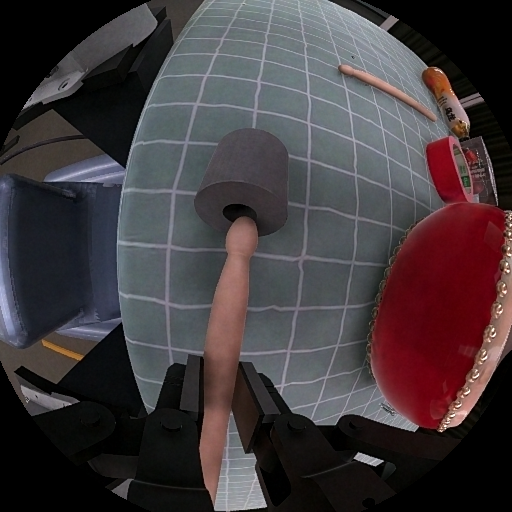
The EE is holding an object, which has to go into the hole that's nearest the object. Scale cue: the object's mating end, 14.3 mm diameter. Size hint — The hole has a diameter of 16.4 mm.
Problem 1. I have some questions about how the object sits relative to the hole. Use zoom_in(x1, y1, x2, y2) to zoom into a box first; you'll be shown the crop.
zoom_in(160, 180, 300, 320)
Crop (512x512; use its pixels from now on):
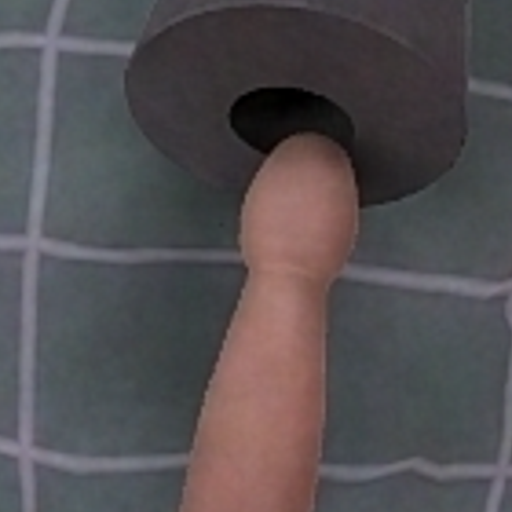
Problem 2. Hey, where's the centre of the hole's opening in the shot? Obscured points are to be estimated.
(291, 126)
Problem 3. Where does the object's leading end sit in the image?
(316, 139)
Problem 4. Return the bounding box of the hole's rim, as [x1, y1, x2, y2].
[228, 86, 354, 161]
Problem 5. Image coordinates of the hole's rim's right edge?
(354, 138)
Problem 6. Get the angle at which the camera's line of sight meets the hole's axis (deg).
56°
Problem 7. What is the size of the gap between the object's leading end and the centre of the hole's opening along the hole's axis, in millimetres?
1 mm
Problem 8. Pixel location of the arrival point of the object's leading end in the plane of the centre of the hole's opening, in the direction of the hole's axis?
(317, 131)
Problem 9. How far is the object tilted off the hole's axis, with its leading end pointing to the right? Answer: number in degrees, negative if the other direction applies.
1
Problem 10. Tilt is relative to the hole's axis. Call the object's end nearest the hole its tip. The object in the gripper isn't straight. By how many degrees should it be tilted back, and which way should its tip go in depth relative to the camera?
8°, tip away from the camera
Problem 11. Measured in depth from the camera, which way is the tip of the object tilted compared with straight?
Toward the camera
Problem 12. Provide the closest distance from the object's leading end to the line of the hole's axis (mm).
3 mm
